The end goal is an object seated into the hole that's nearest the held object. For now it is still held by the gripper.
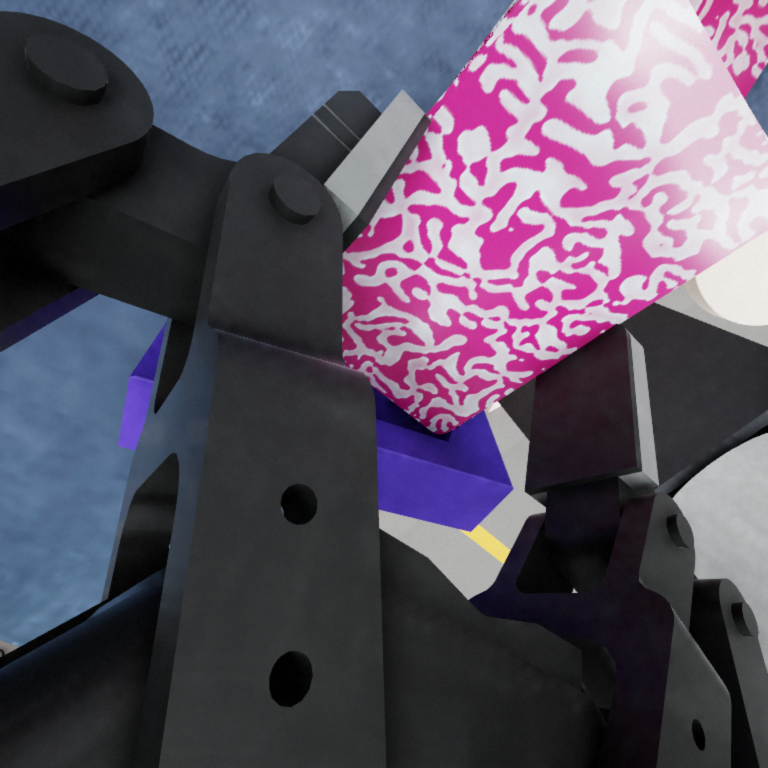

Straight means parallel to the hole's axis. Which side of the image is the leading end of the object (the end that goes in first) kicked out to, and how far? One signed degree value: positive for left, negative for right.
16°

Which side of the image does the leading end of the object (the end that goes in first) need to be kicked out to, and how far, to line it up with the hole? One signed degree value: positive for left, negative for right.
-16°

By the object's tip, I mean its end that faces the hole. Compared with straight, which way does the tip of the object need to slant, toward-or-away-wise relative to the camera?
Toward the camera

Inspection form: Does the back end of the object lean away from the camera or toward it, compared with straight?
The back end leans 3° toward the camera.

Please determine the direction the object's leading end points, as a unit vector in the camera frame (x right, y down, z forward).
[-0.64, 0.54, 0.54]

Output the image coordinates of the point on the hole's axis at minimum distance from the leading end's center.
(364, 376)

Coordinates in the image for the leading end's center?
(364, 376)

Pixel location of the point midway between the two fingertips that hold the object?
(495, 267)

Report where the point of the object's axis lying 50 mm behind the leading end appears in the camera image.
(517, 239)

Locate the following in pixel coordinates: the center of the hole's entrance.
(351, 399)

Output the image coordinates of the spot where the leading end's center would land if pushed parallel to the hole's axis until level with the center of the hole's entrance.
(351, 399)

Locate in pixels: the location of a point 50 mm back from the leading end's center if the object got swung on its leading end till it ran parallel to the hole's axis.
(465, 195)

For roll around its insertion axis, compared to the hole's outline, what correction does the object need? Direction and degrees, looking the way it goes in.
Counterclockwise 8°

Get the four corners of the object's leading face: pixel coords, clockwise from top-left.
(280, 306), (440, 425), (439, 438), (273, 316)
